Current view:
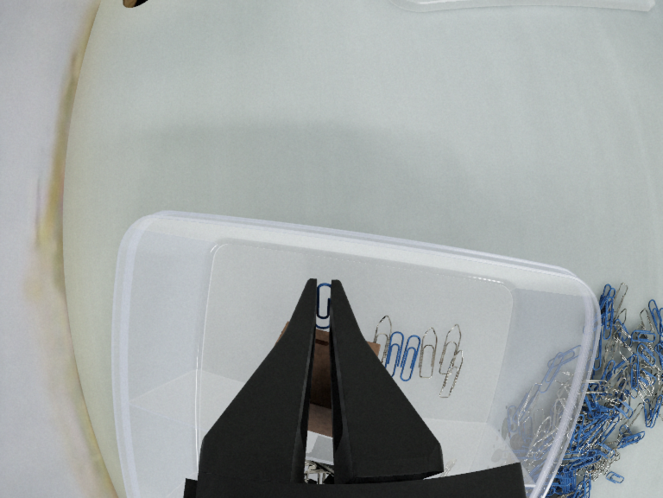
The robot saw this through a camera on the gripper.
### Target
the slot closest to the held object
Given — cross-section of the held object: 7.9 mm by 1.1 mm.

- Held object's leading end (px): (322, 328)
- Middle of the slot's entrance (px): (318, 341)
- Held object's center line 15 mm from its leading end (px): (323, 306)
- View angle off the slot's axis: 39 degrees
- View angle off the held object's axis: 37 degrees
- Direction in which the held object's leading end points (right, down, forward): [-0.04, 0.78, 0.63]
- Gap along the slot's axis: 4.3 mm
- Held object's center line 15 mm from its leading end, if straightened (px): (323, 304)
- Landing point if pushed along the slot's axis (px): (322, 335)
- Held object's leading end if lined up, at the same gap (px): (318, 335)

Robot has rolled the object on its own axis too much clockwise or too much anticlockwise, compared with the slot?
anticlockwise

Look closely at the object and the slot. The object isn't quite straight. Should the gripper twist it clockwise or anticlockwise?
clockwise

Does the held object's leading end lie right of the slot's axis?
Yes

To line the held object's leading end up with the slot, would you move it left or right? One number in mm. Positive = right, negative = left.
-1.5

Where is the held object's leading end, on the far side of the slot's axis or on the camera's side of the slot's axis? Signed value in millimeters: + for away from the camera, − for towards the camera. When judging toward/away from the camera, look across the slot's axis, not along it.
3.9

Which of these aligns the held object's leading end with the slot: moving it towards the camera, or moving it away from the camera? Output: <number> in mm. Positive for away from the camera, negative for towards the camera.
-3.9

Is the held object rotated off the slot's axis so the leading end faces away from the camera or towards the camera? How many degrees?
4 degrees away

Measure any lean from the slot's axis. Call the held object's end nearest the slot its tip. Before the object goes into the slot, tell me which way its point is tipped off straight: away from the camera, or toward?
Away
